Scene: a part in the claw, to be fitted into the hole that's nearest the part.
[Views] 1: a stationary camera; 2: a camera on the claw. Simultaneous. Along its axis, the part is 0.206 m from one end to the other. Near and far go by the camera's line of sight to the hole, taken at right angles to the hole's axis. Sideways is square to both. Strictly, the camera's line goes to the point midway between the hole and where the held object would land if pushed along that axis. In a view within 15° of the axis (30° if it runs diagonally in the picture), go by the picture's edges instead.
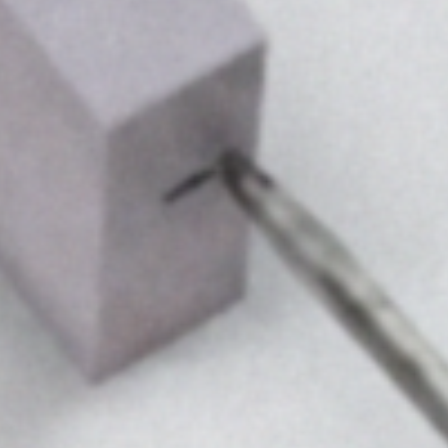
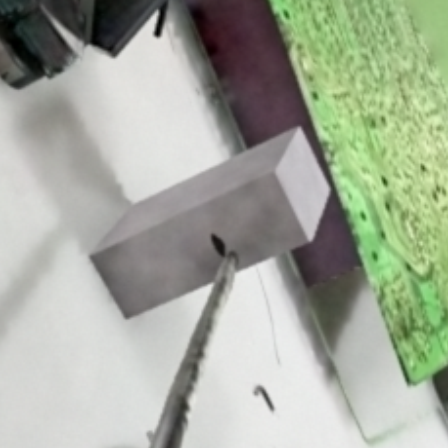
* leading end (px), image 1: (223, 156)
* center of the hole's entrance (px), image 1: (190, 183)
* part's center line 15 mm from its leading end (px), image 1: (326, 268)
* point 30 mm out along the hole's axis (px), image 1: (379, 421)
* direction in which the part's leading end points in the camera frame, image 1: [-0.60, -0.68, 0.41]
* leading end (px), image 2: (235, 253)
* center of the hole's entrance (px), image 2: (219, 244)
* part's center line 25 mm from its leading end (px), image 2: (217, 302)
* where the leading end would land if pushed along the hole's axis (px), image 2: (235, 253)
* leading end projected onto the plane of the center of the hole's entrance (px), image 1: (220, 153)

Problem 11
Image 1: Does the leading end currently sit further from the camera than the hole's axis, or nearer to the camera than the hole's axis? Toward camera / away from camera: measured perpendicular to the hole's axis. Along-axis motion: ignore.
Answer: nearer

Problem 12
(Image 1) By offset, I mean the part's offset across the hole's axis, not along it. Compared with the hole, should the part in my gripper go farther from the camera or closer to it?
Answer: It should go farther from the camera.

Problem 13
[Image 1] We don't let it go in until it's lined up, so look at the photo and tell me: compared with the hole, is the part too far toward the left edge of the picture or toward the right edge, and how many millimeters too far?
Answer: Toward the right edge, 3.9 mm

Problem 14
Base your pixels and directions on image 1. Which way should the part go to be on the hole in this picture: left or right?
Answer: left

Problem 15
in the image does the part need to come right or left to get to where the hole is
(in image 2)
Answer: left

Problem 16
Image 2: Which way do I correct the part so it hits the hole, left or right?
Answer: left

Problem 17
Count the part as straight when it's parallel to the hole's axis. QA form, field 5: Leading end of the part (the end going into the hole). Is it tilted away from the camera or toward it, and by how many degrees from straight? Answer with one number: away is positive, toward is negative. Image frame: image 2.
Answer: -2°

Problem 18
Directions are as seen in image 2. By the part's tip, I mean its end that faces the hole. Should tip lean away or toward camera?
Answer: away
